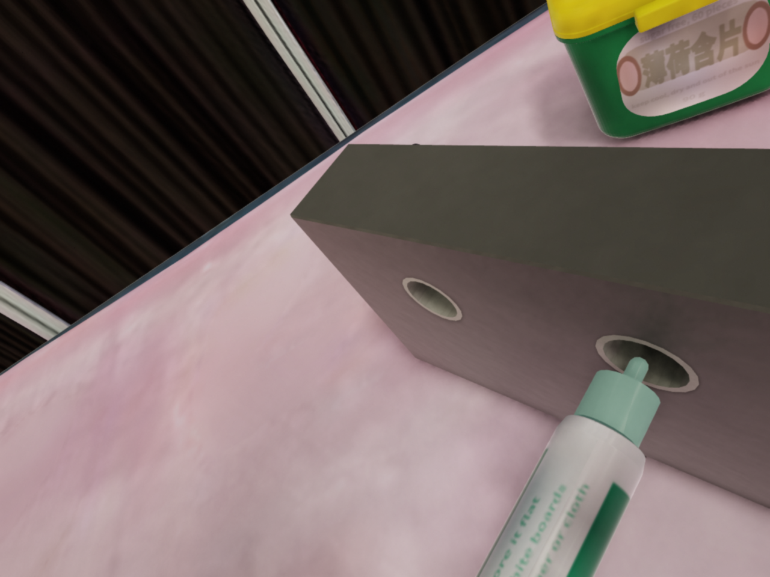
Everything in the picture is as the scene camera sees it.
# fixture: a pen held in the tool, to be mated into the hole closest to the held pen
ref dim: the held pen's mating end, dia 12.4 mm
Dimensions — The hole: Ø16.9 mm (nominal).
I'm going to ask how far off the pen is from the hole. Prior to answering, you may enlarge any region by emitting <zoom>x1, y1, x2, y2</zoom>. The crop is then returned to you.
<zoom>470, 240, 770, 540</zoom>
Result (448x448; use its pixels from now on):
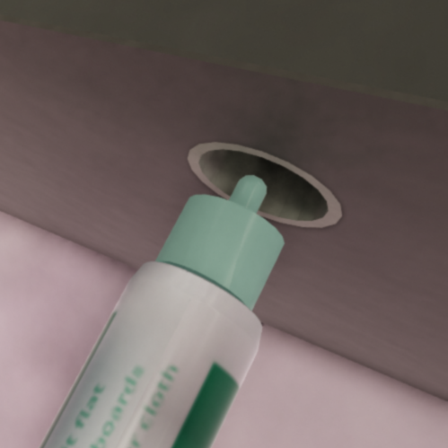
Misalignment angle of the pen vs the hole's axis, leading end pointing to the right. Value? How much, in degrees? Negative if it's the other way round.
1.2
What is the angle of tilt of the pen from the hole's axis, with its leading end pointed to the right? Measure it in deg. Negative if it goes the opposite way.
1.2
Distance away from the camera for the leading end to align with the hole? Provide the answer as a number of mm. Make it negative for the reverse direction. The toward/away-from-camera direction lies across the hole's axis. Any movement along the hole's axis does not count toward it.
3
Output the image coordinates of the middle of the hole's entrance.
[260, 185]
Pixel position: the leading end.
[257, 177]
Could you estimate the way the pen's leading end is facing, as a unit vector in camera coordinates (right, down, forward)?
[0.57, -0.77, 0.29]
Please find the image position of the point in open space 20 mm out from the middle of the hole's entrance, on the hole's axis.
[200, 310]
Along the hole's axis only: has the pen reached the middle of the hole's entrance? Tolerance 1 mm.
yes
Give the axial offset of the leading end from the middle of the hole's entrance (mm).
0 mm
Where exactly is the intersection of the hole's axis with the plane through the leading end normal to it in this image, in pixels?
[259, 188]
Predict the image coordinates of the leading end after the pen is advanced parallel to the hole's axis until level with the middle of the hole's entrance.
[258, 175]
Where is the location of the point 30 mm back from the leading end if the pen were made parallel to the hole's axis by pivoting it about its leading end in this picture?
[162, 375]
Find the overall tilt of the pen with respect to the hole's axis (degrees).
1.2°
